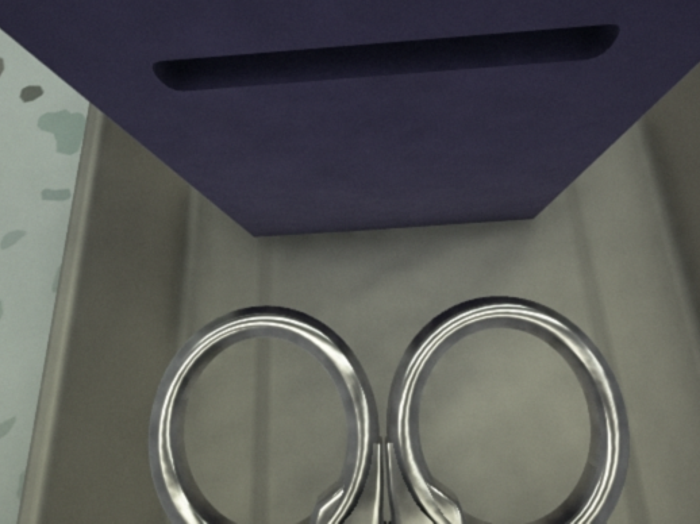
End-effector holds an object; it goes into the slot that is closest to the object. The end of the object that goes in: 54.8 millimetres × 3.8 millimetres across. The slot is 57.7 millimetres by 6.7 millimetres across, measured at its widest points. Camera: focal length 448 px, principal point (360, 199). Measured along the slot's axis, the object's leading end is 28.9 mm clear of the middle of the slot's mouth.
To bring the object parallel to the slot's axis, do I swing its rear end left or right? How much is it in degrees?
1° right
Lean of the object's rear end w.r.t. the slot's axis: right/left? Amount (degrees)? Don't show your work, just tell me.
1° left
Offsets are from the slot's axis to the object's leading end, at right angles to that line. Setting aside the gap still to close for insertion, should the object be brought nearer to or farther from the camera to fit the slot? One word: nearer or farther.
nearer
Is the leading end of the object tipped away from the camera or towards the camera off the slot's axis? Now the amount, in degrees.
6° towards
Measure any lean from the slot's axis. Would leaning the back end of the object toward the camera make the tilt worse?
No
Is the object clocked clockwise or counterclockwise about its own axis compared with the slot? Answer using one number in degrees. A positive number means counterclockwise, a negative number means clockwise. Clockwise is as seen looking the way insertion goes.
-1
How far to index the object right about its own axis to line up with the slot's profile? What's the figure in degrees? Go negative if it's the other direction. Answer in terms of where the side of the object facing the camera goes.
-1
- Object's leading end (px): (377, 300)
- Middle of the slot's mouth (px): (380, 60)
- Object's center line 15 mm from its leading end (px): (383, 433)
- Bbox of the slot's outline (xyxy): [144, 22, 627, 92]
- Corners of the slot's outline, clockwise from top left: (144, 62), (627, 22), (602, 58), (170, 92)
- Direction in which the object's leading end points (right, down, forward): [-0.04, -0.98, 0.22]
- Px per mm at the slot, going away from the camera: 4.9
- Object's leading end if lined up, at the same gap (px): (396, 291)
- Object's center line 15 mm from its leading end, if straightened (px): (385, 437)
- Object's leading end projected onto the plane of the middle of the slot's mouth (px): (366, 95)
